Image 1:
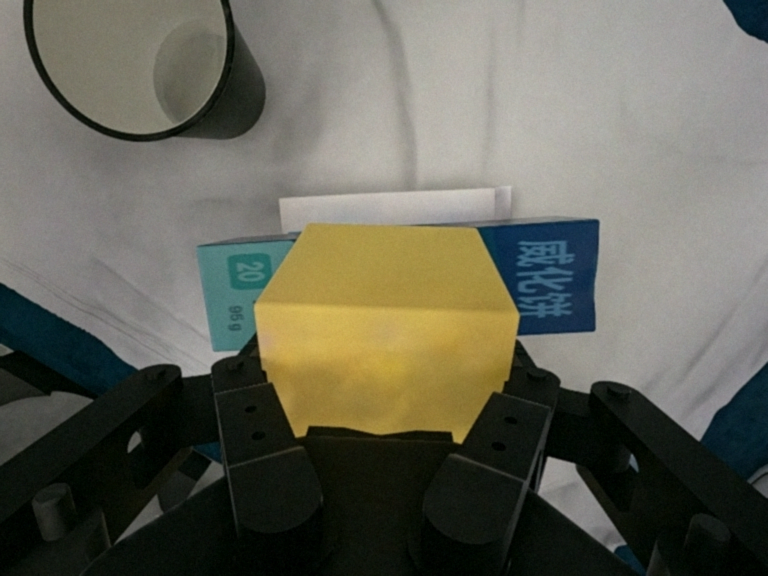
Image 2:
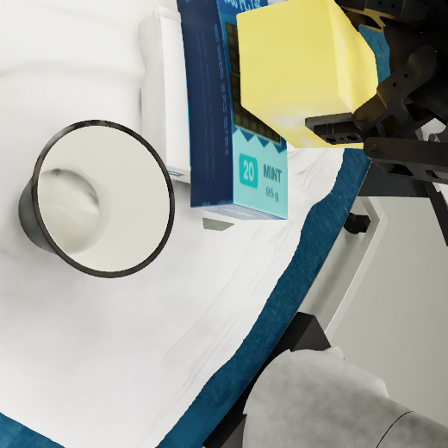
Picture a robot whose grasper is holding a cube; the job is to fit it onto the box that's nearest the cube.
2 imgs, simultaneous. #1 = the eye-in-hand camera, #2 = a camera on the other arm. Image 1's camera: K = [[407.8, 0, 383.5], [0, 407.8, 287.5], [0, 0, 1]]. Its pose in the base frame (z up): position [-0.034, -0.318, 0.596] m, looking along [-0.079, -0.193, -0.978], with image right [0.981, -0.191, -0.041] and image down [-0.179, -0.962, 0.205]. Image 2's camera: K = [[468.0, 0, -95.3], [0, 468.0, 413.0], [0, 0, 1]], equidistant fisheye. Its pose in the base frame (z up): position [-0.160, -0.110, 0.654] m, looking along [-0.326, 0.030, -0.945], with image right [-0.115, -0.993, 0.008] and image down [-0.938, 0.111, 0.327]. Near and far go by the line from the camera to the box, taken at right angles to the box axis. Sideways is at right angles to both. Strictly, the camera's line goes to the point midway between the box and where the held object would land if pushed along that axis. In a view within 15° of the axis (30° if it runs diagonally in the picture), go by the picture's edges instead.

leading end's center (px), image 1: [389, 299]
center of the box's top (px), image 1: [396, 289]
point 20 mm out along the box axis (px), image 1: [395, 299]
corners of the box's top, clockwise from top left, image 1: [194, 245], [601, 218], [597, 333], [211, 353]
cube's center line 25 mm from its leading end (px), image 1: [387, 329]
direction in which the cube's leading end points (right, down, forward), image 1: [0.03, -0.44, 0.90]
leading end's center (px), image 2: [268, 82]
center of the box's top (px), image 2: [256, 80]
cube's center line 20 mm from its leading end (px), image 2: [293, 78]
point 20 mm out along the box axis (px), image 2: [275, 73]
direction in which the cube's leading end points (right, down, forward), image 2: [-0.26, -0.33, 0.91]
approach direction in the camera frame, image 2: [-0.01, -0.33, 0.94]
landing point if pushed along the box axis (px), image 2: [259, 85]
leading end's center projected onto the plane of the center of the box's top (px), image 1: [389, 294]
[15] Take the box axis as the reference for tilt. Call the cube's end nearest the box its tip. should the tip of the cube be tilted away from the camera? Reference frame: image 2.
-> yes
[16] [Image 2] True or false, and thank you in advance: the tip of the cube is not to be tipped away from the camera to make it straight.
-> False
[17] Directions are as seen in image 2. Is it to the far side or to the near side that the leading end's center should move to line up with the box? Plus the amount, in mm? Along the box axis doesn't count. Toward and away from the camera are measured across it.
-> 0.2 mm to the near side
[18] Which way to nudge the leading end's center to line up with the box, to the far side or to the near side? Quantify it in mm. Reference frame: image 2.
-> 0.2 mm to the near side
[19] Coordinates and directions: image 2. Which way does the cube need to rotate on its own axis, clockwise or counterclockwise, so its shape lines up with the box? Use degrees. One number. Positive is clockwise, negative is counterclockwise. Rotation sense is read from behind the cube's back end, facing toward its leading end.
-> -6
